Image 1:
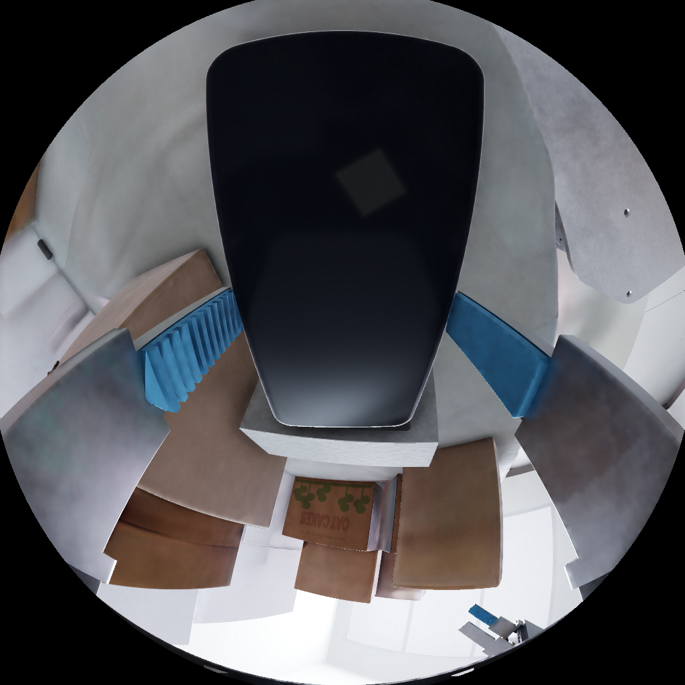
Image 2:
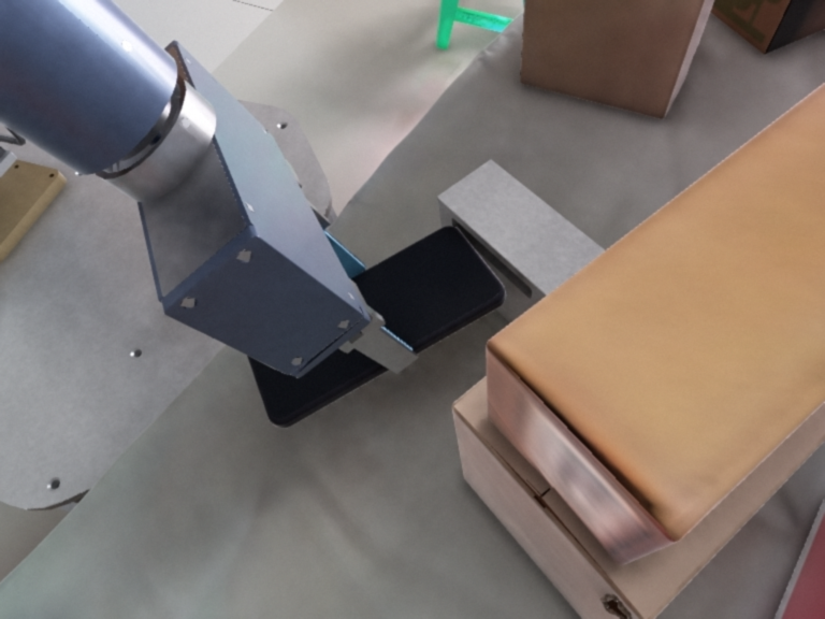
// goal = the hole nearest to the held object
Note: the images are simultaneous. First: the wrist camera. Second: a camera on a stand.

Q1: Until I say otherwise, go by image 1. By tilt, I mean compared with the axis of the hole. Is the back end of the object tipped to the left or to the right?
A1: right
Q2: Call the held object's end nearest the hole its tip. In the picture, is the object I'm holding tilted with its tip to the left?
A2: Yes
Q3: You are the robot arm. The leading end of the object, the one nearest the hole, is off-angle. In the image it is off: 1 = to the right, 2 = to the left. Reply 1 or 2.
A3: 2
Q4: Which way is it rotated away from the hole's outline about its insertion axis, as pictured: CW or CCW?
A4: CCW
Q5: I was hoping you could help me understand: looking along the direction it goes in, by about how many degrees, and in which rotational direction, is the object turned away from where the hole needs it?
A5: 9° counterclockwise
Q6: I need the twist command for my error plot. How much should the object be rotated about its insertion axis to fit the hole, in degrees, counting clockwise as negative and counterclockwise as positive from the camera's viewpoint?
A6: -9°
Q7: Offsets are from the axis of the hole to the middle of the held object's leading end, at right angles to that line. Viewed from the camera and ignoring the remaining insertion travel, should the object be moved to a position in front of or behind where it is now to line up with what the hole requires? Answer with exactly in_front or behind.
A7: behind
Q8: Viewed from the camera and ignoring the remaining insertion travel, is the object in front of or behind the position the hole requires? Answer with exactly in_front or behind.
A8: in_front
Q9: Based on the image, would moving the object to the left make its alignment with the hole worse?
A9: Yes
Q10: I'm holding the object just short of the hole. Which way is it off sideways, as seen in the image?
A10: Left.
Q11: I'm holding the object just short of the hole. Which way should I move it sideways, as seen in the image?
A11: Right.
